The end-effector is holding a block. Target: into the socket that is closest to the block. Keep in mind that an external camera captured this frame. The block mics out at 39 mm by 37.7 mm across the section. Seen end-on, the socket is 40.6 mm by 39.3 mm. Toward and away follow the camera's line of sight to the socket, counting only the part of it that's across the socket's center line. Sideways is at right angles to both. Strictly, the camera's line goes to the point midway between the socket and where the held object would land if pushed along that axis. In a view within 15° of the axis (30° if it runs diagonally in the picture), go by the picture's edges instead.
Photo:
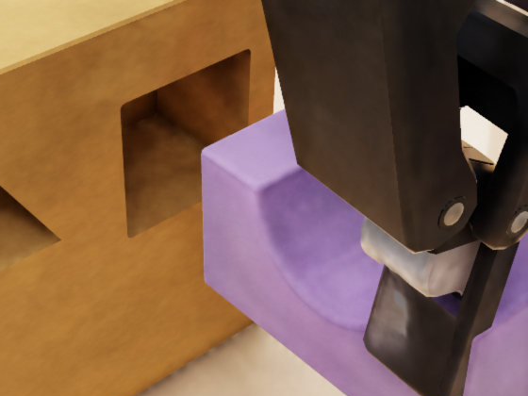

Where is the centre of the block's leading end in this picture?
(262, 185)

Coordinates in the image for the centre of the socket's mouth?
(188, 144)

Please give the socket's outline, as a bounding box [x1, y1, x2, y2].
[119, 47, 250, 239]

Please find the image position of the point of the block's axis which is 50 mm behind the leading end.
(425, 296)

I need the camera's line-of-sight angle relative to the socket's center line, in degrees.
51°

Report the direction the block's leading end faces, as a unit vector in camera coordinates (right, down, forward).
[-0.65, -0.48, 0.59]

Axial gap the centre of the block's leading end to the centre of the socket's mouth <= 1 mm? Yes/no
no

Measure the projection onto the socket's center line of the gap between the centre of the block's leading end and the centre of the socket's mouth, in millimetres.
26 mm

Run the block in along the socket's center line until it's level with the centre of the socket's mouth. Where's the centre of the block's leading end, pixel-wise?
(193, 134)

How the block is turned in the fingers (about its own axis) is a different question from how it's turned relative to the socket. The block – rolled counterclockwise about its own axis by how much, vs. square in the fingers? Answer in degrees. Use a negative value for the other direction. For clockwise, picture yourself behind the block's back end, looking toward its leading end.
11

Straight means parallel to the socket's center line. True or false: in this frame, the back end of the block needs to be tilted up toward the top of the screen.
False

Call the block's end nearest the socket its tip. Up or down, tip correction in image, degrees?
Up 2°

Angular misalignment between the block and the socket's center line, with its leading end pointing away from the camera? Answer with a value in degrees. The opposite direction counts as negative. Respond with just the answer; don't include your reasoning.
1

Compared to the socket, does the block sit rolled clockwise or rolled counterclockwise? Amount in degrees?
0°

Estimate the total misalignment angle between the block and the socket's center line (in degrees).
2°
